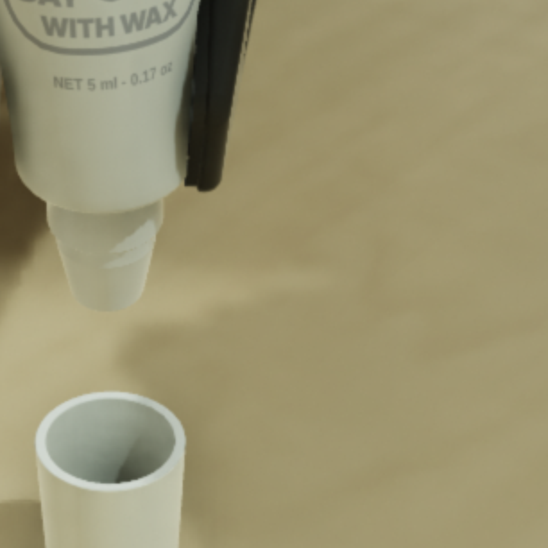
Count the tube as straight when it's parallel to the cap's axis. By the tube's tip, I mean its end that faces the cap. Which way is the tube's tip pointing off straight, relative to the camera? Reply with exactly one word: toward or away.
away
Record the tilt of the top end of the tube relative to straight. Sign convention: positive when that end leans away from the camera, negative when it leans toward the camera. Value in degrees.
-5°
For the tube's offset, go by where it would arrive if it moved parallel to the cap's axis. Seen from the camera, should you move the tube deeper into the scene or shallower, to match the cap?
Shallower
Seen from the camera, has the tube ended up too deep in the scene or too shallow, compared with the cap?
Too deep
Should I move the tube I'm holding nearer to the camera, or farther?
I should move it nearer.
